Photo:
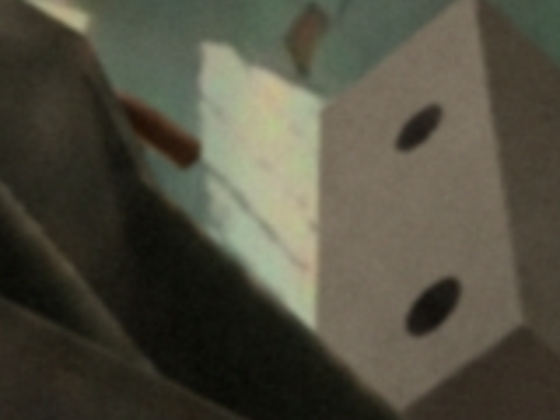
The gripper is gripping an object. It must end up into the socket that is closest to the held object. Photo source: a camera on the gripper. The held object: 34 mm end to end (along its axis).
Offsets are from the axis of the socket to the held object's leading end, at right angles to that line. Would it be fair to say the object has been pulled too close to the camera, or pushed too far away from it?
pushed
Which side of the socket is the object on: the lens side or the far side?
the far side
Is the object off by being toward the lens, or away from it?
Away from the lens, 5.6 mm.
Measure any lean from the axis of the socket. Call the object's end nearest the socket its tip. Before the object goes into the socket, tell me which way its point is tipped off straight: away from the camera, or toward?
Away
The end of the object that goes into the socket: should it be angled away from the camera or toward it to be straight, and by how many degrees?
Toward the camera, 14.3°
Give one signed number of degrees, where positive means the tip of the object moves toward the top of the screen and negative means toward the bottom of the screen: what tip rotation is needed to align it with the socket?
-10.1
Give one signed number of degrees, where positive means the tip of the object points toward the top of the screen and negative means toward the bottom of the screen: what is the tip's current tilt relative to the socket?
10.1
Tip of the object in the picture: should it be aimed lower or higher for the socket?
lower
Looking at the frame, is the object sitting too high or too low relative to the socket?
Too low
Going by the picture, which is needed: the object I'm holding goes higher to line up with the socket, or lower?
higher
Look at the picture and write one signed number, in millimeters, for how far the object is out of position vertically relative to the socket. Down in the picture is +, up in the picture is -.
+4.8 mm
